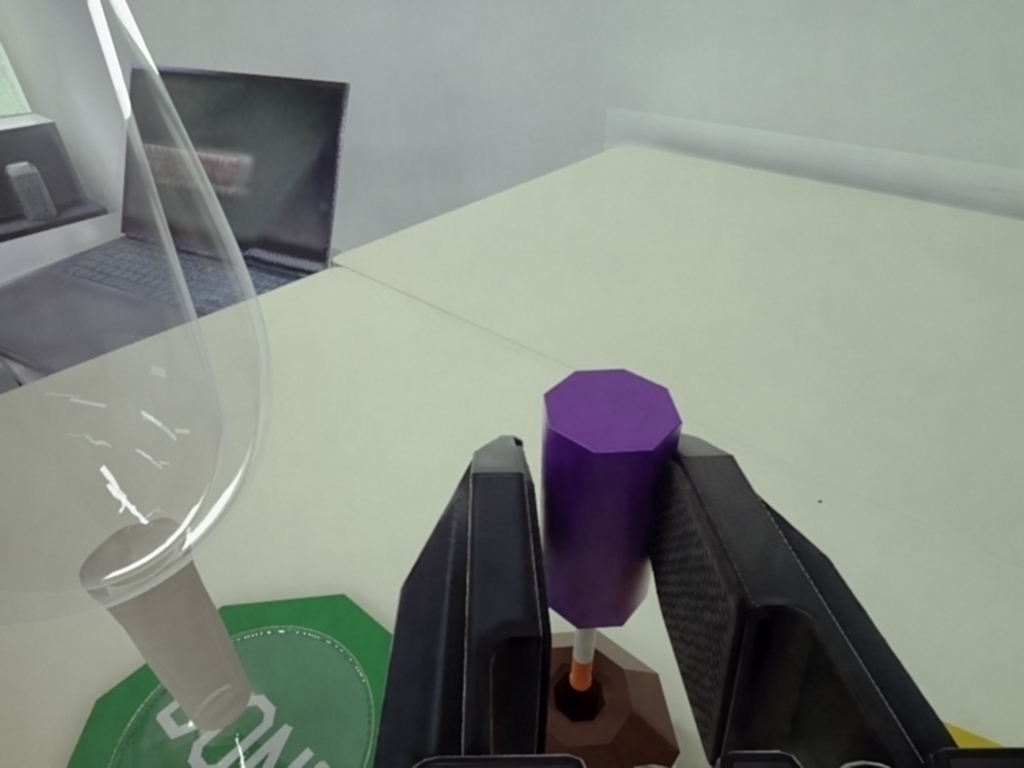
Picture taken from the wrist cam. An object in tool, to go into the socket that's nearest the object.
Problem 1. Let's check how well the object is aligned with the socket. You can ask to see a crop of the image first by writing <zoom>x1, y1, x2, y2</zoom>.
<zoom>490, 590, 660, 760</zoom>
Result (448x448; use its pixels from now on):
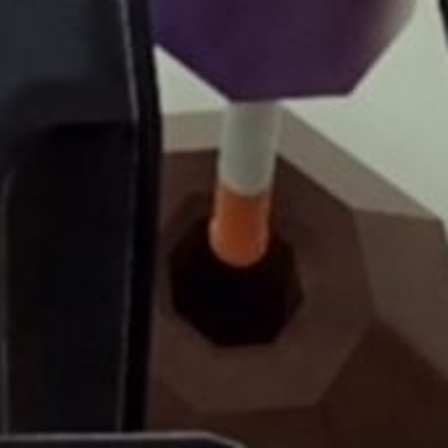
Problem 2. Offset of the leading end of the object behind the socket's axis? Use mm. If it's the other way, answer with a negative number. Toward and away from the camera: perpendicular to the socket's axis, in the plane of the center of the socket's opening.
-1.9
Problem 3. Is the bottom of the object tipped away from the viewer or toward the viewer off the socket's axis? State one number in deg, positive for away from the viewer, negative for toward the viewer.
1
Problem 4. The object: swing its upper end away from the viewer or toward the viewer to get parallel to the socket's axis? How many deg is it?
1 degree away
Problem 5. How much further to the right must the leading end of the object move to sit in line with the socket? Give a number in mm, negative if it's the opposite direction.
0.1
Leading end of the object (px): x=237, y=248
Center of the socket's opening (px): x=235, y=269
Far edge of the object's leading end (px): x=239, y=222
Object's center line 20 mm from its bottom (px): x=252, y=111
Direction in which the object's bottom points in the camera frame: [0.01, 0.80, 0.60]
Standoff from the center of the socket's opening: 7.1 mm
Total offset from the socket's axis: 1.9 mm
